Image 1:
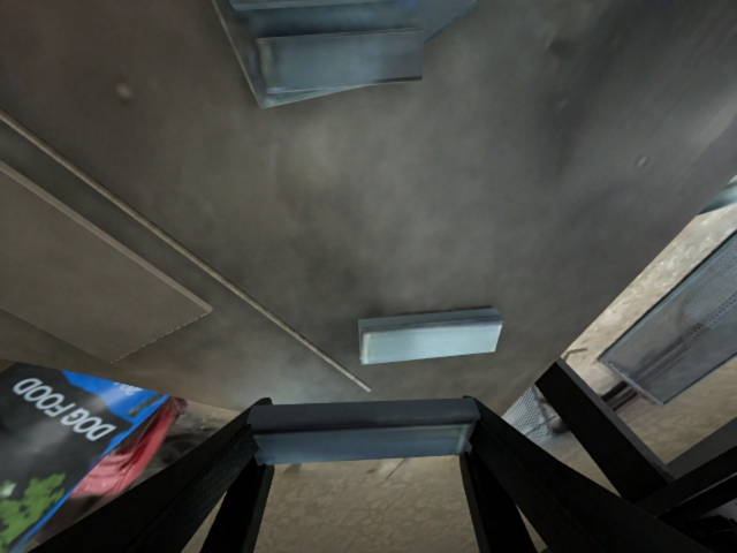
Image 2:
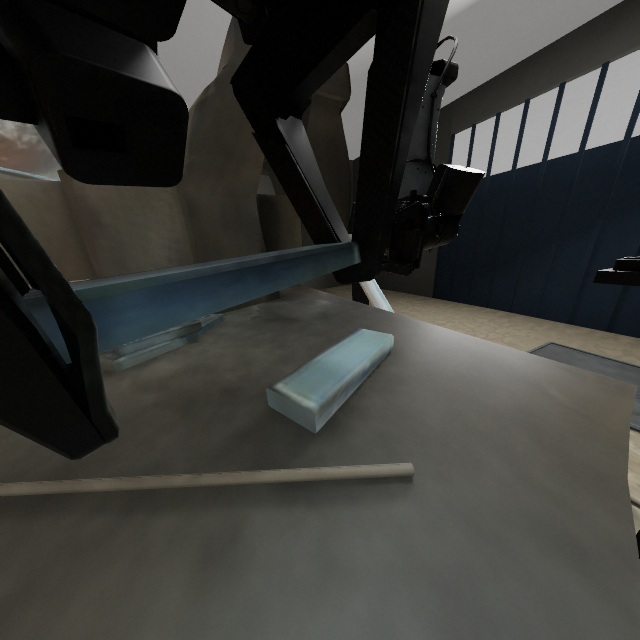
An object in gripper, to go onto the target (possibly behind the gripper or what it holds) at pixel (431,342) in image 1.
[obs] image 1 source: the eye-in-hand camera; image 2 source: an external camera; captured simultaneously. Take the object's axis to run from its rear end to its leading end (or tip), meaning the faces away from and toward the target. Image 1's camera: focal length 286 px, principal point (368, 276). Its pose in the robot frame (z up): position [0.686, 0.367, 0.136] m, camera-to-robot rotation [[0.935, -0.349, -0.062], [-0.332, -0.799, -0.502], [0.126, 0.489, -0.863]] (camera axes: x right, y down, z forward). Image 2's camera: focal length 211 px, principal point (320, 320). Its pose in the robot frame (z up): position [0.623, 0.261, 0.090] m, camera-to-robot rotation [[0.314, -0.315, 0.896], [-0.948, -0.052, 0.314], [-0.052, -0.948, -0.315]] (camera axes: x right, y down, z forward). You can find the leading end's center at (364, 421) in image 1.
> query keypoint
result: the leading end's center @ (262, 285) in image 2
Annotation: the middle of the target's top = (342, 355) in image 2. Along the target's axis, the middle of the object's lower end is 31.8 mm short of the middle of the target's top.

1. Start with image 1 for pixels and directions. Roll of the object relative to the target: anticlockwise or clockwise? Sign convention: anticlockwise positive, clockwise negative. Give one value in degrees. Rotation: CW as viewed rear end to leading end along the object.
-1
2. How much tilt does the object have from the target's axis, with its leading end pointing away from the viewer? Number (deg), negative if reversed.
+2
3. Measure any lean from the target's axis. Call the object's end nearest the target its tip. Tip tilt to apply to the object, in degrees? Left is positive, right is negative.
+4°
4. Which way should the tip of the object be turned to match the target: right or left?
Left
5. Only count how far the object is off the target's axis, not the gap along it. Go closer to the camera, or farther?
Farther.
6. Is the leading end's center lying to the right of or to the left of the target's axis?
left
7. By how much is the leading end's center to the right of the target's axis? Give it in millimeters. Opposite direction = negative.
-30.0
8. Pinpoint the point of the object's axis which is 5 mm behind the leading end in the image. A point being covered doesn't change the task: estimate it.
(365, 437)
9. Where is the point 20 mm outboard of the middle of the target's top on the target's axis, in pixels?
(449, 381)
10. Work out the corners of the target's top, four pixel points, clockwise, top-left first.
(359, 330), (504, 316), (494, 353), (360, 367)
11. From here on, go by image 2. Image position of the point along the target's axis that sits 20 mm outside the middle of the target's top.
(341, 304)
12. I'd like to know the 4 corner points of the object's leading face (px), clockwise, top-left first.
(55, 331), (315, 264), (362, 263), (62, 366)
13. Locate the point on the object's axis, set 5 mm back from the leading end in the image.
(257, 263)
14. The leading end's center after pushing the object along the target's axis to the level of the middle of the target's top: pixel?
(278, 400)
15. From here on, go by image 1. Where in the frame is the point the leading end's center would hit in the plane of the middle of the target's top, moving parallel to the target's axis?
(355, 347)
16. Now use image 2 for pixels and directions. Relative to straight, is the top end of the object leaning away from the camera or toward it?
It leans 3 degrees toward the camera.
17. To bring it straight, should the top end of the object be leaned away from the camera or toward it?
Lean it 3 degrees away from the camera.
